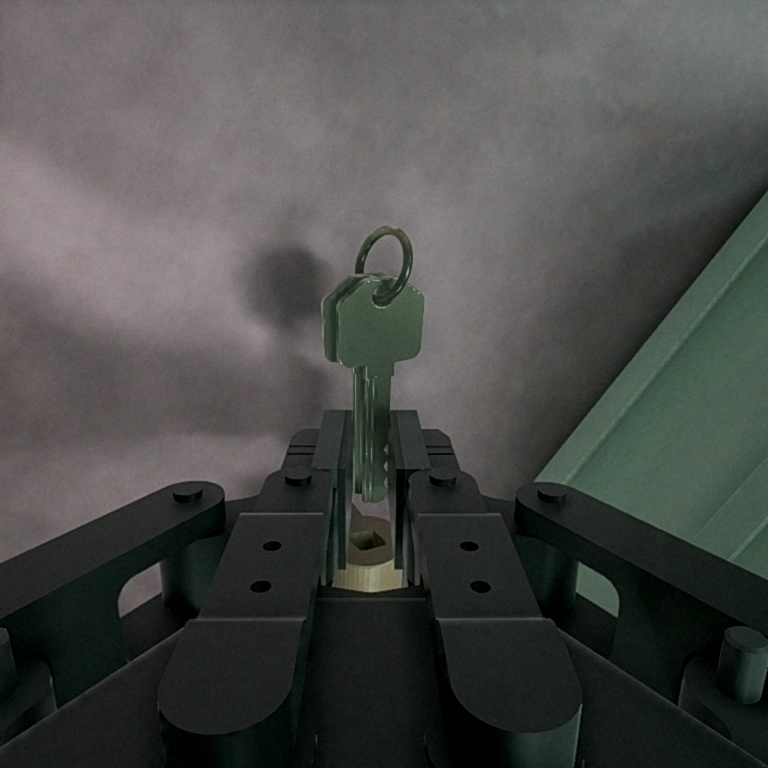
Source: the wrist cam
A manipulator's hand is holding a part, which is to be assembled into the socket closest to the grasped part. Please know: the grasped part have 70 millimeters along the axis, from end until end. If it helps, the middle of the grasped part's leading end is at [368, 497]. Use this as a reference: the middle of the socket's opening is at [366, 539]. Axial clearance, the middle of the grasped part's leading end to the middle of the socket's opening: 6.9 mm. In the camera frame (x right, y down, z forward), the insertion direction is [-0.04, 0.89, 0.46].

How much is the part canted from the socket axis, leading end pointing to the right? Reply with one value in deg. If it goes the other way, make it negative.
1
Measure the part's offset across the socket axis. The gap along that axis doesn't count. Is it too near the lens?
No
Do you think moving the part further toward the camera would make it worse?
No
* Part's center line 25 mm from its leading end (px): [370, 414]
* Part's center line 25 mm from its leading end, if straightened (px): [371, 414]
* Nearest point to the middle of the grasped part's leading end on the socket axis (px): [367, 518]
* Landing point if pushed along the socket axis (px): [367, 518]
